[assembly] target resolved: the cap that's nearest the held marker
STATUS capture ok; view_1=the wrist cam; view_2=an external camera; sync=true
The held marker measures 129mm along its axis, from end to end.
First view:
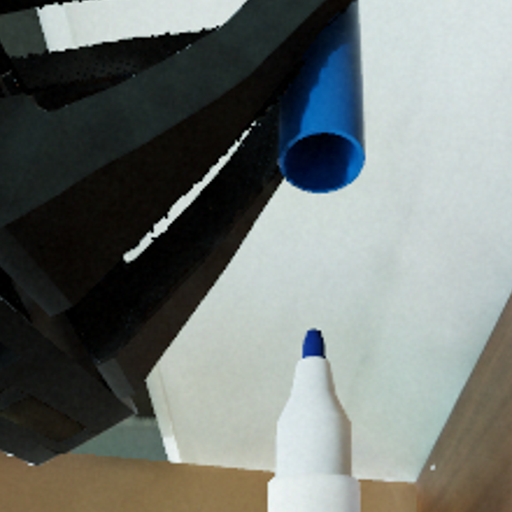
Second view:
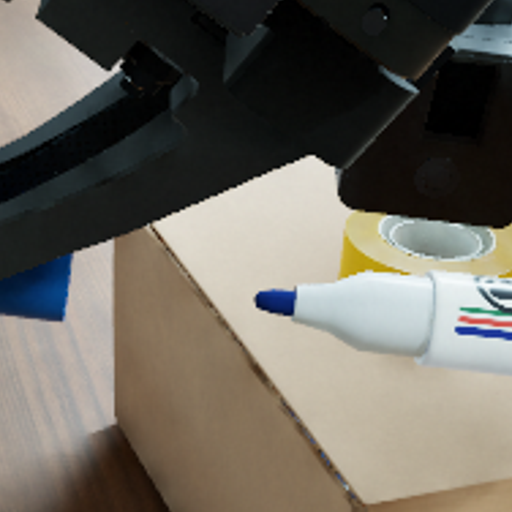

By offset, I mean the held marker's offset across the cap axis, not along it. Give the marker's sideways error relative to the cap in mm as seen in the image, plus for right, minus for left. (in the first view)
-2 mm
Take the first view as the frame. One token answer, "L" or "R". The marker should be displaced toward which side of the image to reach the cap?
R
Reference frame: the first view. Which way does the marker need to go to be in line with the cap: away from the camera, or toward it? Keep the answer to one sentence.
It needs to go toward the camera.
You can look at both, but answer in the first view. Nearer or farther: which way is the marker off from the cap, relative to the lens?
Farther
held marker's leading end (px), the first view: (313, 328)
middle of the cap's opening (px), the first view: (322, 163)
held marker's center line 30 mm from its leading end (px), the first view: (313, 496)
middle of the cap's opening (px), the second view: (69, 275)
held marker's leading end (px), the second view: (253, 299)
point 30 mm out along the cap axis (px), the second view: (254, 298)
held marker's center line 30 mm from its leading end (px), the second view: (438, 319)
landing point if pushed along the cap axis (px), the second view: (68, 276)
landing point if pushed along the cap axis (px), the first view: (311, 176)
